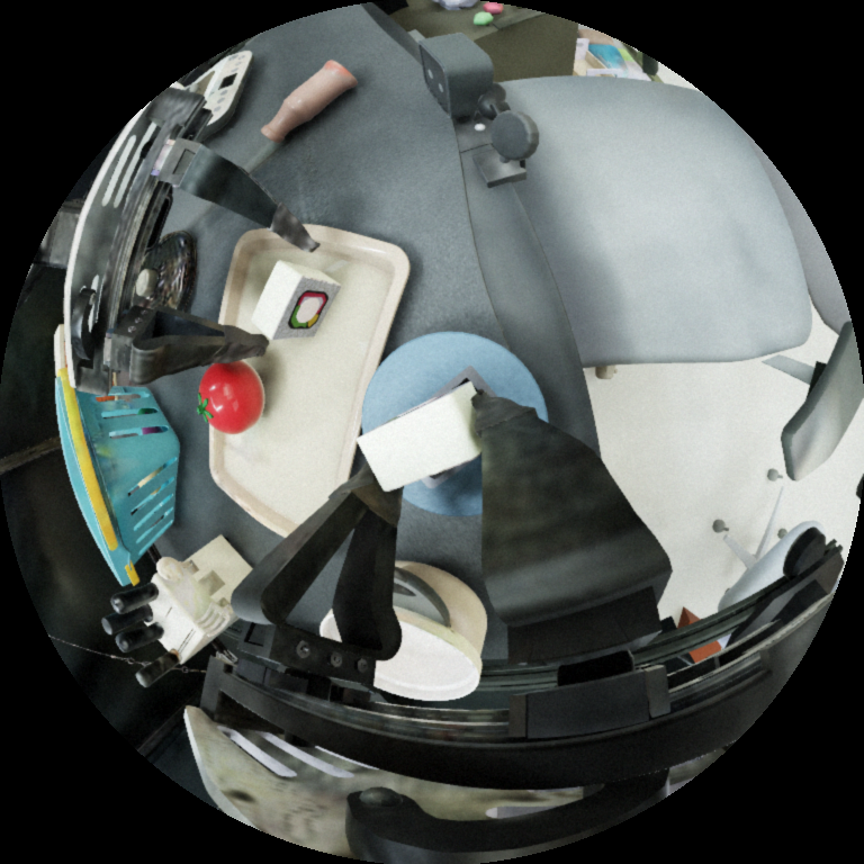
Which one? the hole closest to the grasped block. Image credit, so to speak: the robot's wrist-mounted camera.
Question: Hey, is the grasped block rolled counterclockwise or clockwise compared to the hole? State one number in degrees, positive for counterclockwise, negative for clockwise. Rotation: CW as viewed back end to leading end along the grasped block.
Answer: -15
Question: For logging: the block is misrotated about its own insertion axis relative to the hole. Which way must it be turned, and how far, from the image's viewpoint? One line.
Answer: counterclockwise 15 degrees
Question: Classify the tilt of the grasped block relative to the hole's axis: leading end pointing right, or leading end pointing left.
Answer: right
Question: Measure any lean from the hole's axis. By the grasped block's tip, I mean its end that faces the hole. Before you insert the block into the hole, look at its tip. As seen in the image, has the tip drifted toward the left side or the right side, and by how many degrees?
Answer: The right side, 3 degrees
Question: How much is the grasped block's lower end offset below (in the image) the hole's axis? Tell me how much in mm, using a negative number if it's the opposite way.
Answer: -6.0
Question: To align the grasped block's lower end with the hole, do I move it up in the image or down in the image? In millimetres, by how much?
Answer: 6.0 mm down
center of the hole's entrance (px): [449, 431]
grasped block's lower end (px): [442, 421]
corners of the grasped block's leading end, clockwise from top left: [396, 415], [470, 380], [493, 428], [418, 458]
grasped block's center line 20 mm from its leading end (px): [427, 435]
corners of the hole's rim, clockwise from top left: [395, 436], [465, 376], [507, 426], [433, 481]
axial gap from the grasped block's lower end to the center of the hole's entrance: 6.4 mm
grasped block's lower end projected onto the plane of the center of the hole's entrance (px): [446, 418]
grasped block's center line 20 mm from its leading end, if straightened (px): [429, 435]
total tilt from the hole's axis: 3°
